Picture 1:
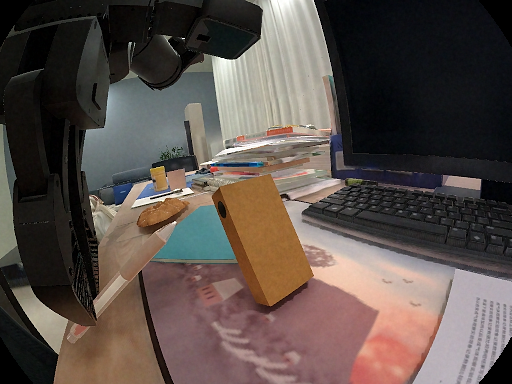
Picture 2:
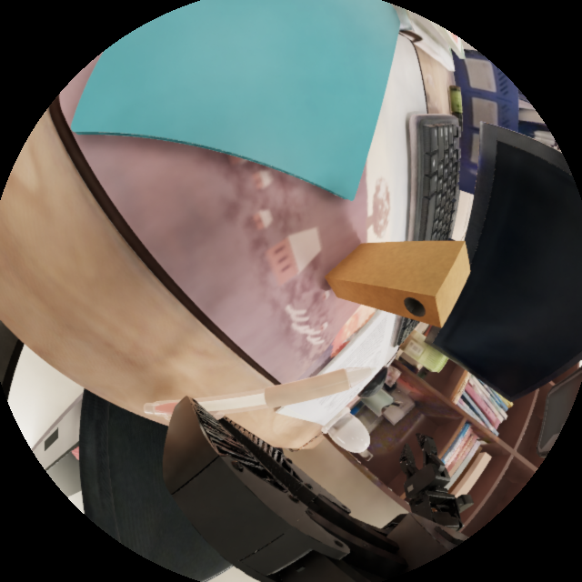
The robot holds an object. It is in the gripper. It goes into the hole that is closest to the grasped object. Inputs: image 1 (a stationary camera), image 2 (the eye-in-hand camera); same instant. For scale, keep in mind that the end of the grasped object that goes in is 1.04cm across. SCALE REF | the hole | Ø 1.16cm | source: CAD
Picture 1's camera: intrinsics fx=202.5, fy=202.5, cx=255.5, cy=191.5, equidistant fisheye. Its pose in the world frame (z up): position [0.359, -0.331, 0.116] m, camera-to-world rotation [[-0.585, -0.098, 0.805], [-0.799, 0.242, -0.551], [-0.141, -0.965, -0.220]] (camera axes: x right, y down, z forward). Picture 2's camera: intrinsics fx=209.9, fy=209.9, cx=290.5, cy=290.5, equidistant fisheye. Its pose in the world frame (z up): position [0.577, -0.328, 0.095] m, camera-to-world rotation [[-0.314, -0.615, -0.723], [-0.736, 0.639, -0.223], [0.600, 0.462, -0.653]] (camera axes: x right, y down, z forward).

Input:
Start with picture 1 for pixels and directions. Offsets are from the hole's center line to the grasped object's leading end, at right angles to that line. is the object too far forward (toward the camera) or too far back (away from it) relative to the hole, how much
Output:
too far forward, 5.2 mm
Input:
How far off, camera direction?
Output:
5.2 mm too close to the camera.
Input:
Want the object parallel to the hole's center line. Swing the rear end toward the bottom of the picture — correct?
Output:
no
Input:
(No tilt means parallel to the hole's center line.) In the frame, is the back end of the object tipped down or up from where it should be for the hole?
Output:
down
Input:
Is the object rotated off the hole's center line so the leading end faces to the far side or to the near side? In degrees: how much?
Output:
near side, 13 degrees
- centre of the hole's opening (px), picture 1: (221, 209)
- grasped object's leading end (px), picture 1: (175, 221)
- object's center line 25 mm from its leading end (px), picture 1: (149, 249)
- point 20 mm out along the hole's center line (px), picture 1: (196, 218)
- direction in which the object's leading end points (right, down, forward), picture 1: [0.66, -0.68, 0.33]
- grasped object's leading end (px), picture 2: (376, 368)
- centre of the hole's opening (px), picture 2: (414, 307)
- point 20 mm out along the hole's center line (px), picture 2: (392, 336)
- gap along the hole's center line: 35.2 mm
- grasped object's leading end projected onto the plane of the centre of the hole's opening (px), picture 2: (418, 315)
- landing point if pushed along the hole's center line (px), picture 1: (223, 206)
